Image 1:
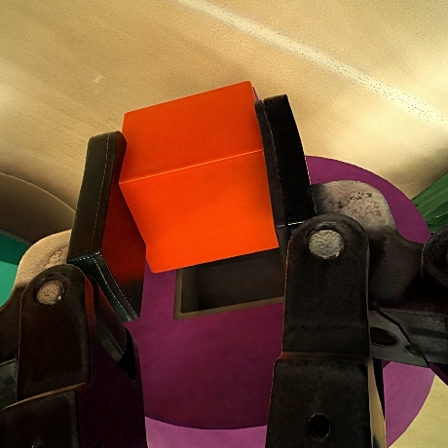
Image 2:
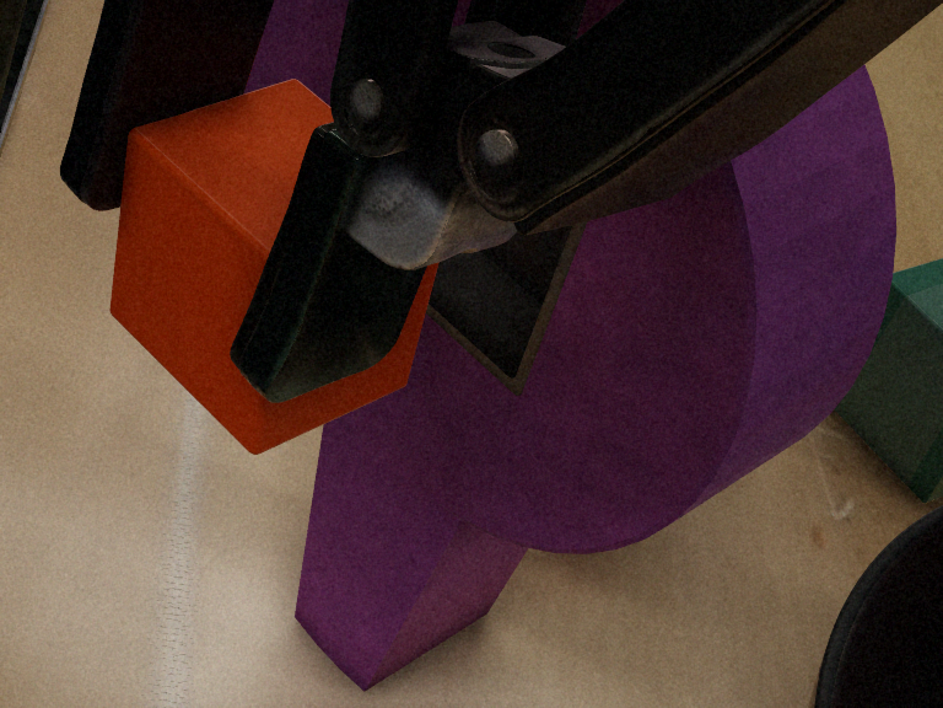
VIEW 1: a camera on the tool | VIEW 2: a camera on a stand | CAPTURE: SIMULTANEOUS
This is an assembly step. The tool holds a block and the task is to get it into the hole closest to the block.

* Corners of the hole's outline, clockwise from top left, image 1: (184, 234), (291, 212), (304, 292), (180, 313)
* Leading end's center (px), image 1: (215, 219)

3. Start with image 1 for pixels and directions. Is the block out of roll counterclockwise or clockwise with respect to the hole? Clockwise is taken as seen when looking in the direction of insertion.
Counterclockwise

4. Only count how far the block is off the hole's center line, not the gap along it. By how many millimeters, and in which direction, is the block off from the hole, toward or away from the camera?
10.0 mm toward the camera
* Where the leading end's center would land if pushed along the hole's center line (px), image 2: (482, 179)
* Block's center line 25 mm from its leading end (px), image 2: (206, 290)
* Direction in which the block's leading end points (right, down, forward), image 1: [0.28, 0.75, 0.60]
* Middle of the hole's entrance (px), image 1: (238, 260)
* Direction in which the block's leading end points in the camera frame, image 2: [0.71, -0.34, 0.62]
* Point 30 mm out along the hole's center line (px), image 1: (212, 180)
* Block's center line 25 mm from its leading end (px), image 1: (189, 136)
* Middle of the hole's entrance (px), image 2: (464, 231)

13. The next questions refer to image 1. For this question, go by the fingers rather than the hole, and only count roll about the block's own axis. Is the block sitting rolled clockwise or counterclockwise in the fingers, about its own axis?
Counterclockwise
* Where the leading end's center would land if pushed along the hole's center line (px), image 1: (238, 286)
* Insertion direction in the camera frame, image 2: [0.70, -0.35, 0.63]
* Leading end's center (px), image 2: (354, 232)
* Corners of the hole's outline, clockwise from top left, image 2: (413, 75), (576, 213), (513, 381), (365, 246)
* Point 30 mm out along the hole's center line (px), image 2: (312, 296)

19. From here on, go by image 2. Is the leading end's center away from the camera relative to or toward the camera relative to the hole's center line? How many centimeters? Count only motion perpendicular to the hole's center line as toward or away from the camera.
Toward, 0.83 cm

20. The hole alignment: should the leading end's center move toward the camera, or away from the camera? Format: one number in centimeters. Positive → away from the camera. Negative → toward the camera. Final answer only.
0.83
